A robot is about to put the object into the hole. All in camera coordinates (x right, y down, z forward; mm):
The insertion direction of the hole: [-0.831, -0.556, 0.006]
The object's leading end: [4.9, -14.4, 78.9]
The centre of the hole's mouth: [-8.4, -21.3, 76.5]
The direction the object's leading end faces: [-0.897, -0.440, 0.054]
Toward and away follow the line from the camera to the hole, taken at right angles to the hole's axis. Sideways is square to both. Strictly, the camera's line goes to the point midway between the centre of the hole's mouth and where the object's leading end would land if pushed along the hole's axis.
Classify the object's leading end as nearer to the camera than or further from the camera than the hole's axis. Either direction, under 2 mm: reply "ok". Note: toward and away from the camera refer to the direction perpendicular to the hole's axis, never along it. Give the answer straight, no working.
Further
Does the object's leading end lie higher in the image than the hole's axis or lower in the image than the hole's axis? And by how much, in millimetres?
Higher, 1.2 mm
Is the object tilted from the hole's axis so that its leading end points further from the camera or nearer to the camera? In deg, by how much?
Further, 1 degree
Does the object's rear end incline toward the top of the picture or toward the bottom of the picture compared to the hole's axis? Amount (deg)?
Up, 8 degrees
